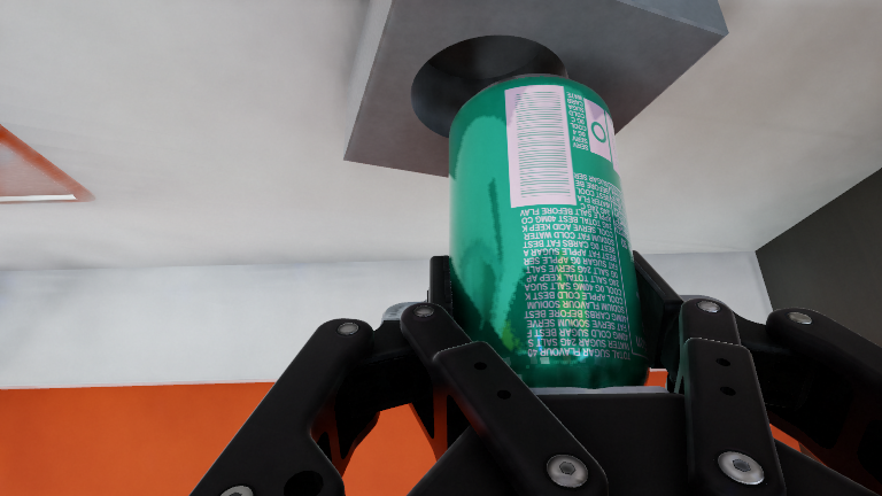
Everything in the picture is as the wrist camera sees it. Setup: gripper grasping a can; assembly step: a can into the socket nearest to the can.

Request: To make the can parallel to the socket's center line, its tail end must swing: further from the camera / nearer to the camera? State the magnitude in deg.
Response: 0°
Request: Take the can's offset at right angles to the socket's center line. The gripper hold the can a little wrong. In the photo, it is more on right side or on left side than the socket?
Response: Right side
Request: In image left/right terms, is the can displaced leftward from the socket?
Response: No
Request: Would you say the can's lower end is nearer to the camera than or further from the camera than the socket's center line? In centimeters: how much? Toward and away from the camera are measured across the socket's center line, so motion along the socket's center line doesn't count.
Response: 0.33 cm further
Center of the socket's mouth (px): [488, 97]
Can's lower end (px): [527, 118]
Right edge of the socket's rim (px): [568, 85]
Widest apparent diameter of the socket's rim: 159 px
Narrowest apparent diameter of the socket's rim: 106 px
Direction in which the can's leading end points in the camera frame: [0.01, -0.92, 0.38]
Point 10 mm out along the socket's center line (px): [490, 118]
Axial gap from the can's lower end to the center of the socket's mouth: 0.94 cm
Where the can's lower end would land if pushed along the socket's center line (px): [524, 97]
